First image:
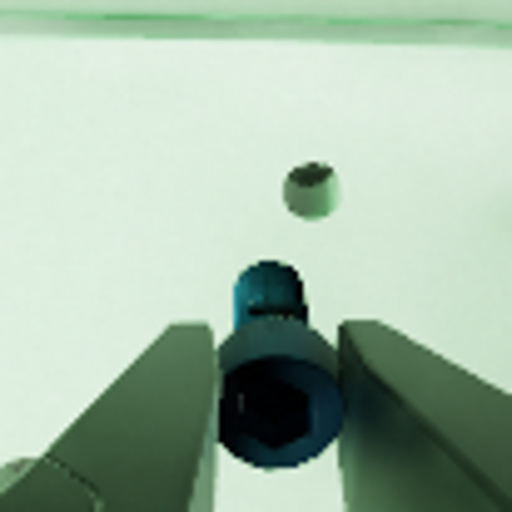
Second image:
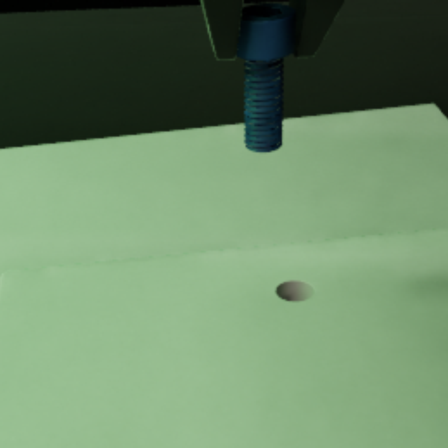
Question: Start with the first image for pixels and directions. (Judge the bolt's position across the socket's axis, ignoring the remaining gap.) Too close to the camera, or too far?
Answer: Too close.

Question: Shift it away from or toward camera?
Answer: Away

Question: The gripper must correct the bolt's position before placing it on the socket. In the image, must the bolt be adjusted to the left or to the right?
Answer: To the right

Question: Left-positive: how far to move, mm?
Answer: -7 mm
